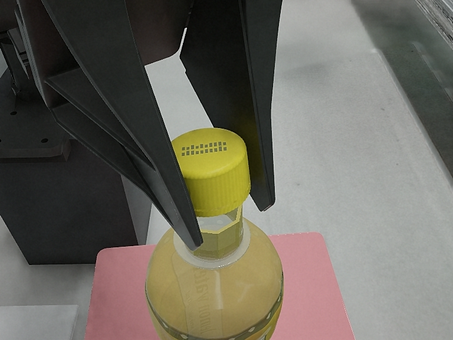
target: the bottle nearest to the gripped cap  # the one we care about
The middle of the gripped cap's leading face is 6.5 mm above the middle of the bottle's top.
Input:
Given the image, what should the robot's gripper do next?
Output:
Swing the gripped cap's top 5.1 degrees right and 6.5 degrees towards the camera, pivoting on its lower end. Move the gripped cap 4.1 mm towards the camera. Then guide it straight on.
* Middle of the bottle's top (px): [210, 208]
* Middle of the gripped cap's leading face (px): [210, 189]
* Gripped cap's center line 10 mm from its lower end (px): [207, 169]
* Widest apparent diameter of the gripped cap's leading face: 81 px
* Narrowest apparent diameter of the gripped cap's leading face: 52 px
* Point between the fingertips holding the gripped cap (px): [236, 225]
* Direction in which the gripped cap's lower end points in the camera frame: [0.11, 0.79, 0.61]
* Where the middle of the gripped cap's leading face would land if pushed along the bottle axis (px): [211, 200]
